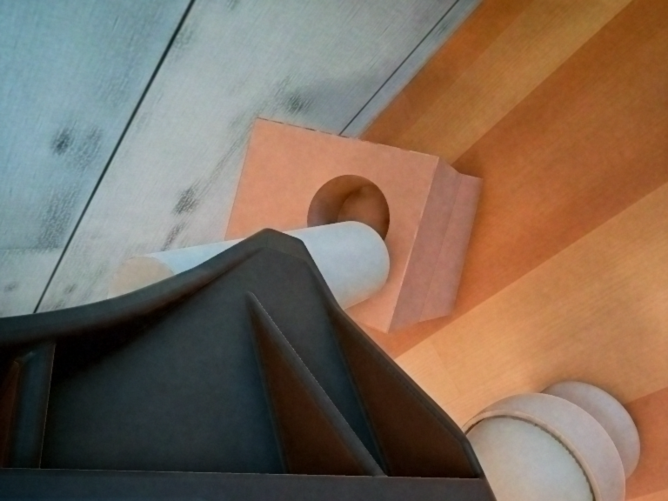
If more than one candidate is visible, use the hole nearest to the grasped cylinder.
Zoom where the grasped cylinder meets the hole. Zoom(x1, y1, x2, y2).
zoom(210, 80, 550, 420)
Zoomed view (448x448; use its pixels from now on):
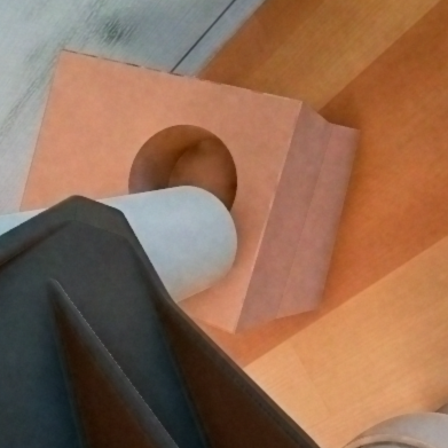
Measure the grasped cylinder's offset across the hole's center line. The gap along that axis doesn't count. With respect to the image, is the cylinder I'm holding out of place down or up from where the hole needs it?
down
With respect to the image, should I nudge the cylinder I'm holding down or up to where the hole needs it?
up
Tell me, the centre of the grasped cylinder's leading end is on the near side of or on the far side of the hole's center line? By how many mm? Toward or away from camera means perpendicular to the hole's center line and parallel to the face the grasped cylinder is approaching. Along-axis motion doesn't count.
5.6 mm to the near side
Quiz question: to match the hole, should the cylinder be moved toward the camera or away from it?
Away from it
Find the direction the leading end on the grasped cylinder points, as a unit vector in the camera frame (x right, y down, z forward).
[0.51, -0.13, 0.85]
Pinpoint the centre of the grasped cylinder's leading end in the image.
(189, 238)
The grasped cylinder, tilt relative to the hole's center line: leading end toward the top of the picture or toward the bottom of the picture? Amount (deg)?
9° up
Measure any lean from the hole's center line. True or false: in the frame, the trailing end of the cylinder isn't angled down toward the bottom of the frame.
False
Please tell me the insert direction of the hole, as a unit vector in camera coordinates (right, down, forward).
[0.42, 0.03, 0.91]
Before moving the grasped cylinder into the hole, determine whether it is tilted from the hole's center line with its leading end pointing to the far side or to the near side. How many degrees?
5° to the near side
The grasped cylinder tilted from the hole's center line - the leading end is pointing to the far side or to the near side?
near side
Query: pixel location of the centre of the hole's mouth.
(180, 183)
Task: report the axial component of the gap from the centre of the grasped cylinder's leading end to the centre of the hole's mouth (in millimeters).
2.8
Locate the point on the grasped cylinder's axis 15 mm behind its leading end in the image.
(161, 247)
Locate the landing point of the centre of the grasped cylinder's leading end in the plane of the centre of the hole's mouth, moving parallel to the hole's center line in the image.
(193, 238)
